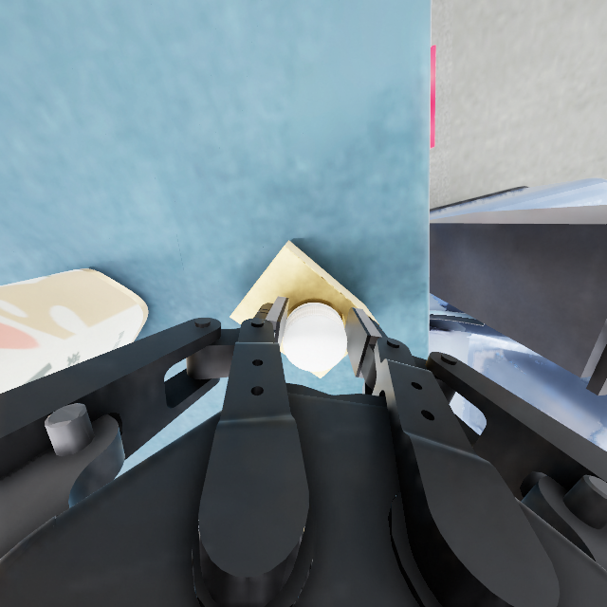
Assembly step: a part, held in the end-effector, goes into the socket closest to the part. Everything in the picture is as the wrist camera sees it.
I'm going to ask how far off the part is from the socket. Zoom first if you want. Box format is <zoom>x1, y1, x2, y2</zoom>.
<zoom>250, 270, 370, 390</zoom>
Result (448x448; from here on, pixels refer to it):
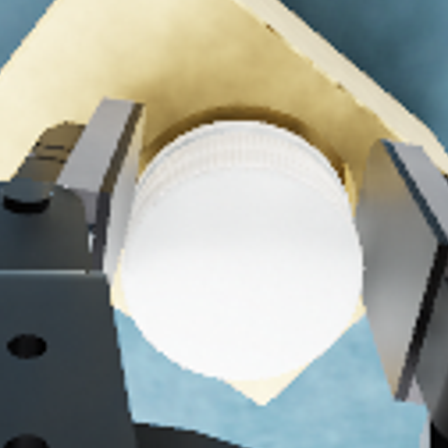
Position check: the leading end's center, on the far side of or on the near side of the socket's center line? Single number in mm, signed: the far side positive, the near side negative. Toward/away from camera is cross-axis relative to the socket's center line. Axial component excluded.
0.2
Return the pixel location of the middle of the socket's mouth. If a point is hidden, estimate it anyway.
(238, 215)
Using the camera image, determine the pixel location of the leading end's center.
(238, 226)
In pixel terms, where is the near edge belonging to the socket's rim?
(227, 105)
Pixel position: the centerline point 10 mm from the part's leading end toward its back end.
(240, 252)
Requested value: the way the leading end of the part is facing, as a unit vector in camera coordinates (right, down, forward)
[0.02, -0.29, 0.96]
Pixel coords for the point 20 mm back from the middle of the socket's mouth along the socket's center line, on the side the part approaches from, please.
(244, 279)
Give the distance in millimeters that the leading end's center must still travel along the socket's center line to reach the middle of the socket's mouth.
3.4 mm
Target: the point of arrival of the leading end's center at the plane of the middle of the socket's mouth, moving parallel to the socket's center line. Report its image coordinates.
(237, 216)
